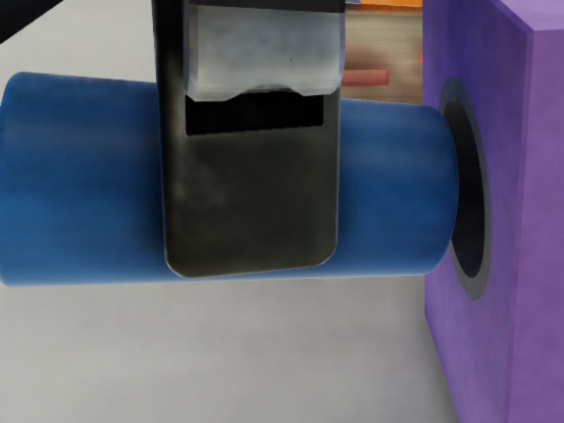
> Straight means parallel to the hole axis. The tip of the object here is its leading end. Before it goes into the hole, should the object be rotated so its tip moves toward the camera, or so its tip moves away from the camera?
It should be rotated so its tip moves toward the camera.
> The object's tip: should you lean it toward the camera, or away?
toward
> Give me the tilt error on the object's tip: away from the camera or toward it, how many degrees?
Away from the camera, 11°
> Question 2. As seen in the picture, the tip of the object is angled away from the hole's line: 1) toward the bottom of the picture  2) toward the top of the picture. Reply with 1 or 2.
1
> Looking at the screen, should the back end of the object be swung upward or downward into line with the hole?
downward
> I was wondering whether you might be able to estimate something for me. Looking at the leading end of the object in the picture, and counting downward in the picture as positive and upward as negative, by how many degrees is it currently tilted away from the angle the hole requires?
+7°
